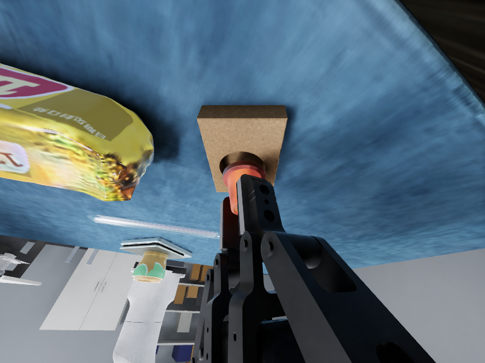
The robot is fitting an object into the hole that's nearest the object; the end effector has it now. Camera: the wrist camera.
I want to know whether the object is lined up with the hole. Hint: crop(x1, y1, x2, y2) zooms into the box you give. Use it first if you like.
crop(210, 130, 310, 230)
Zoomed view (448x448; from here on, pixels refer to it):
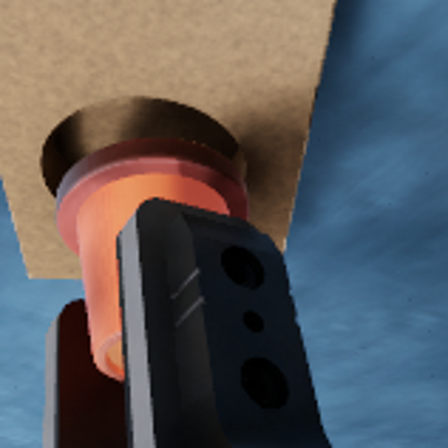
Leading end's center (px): [151, 201]
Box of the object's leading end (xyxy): [56, 135, 245, 255]
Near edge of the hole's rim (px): [146, 96]
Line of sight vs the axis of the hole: 47.6°
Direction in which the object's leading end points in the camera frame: [-0.04, -0.80, 0.60]
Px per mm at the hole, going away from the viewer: 3.8
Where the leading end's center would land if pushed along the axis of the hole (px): [152, 186]
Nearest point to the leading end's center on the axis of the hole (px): [141, 189]
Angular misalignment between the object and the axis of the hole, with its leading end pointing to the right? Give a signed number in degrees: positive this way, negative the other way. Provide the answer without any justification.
-5.0
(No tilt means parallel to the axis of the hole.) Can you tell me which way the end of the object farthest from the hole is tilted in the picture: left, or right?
Right
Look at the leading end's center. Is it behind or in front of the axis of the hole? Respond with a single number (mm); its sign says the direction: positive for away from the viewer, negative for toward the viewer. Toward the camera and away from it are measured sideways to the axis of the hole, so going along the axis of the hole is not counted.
3.2
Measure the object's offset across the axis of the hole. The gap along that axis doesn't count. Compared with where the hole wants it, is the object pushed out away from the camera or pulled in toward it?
Pushed out
